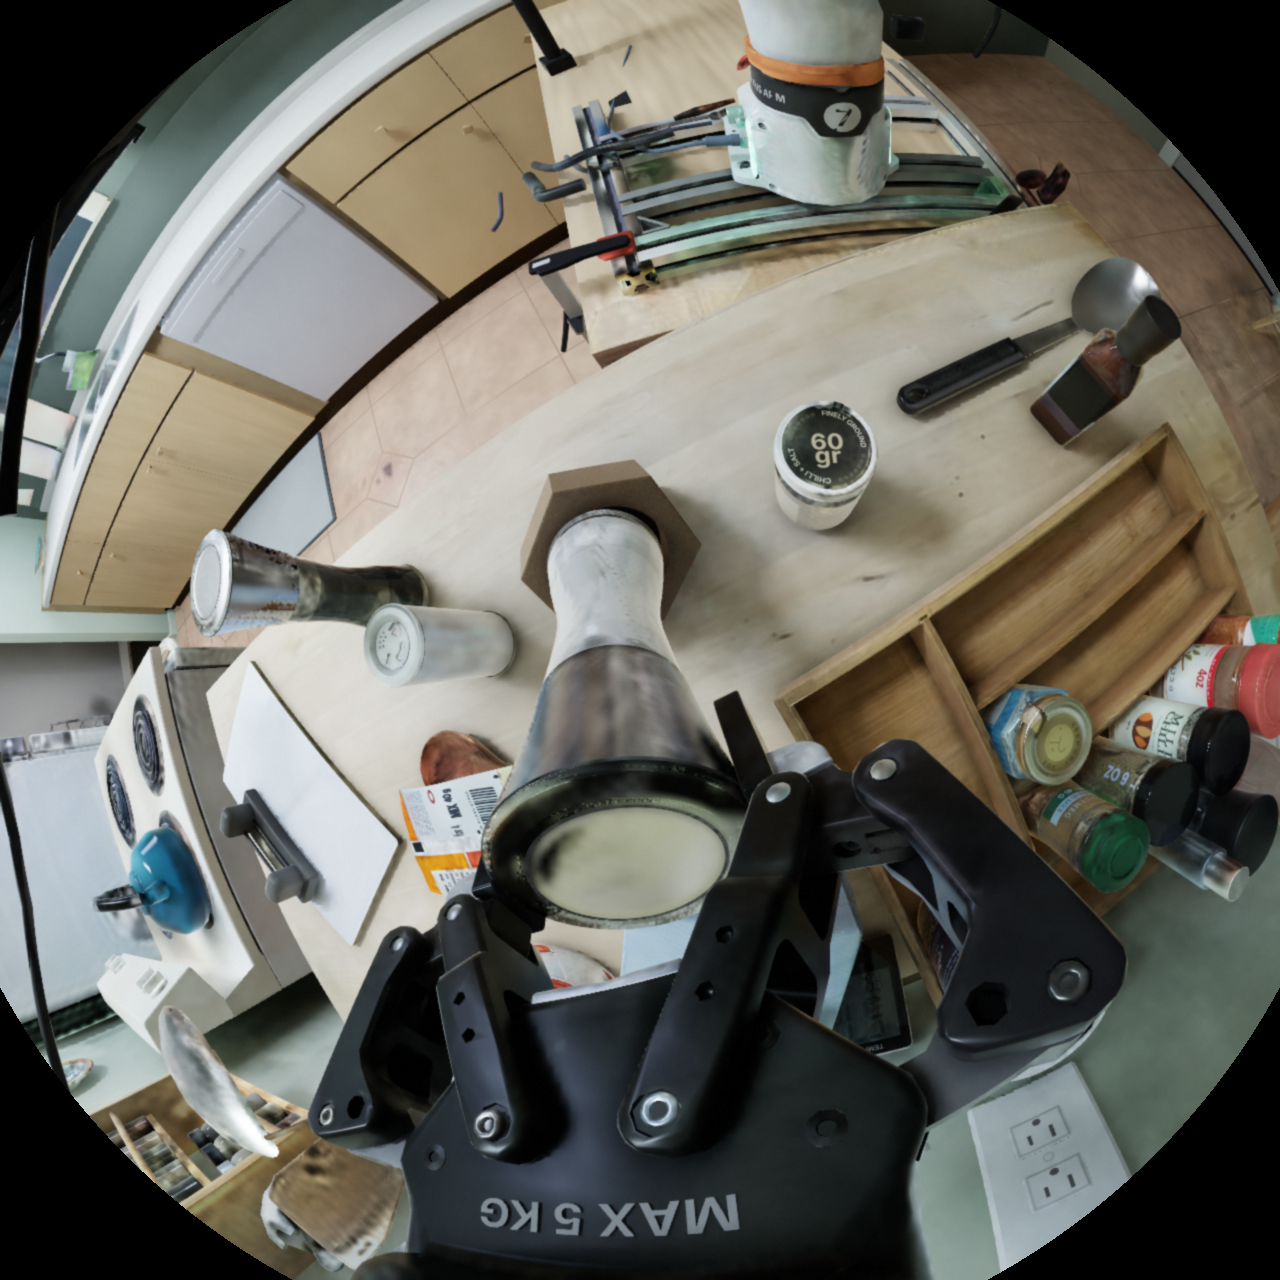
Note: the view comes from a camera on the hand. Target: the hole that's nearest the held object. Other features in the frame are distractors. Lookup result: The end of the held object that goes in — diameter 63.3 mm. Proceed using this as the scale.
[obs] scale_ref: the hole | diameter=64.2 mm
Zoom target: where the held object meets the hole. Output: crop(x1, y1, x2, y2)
crop(420, 450, 960, 990)
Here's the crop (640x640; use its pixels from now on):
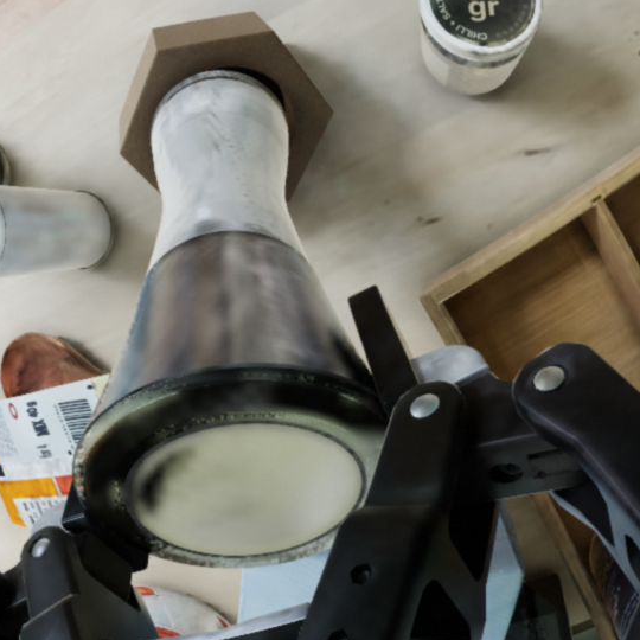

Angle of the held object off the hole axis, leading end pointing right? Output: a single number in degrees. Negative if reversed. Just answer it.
6.1

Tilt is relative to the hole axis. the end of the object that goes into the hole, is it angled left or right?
right

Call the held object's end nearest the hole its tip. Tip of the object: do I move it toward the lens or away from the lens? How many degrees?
Toward the lens, 6.4°

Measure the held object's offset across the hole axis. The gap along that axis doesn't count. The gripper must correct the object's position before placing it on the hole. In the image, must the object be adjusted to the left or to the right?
To the right

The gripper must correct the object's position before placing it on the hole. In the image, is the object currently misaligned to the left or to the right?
To the left

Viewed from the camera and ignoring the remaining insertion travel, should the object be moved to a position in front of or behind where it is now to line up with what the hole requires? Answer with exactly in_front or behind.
behind

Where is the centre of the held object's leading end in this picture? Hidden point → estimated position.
[219, 137]

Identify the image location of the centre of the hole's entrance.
[228, 132]

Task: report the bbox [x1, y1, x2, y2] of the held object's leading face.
[150, 70, 288, 198]

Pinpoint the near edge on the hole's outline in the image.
[204, 72]

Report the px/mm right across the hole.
2.1
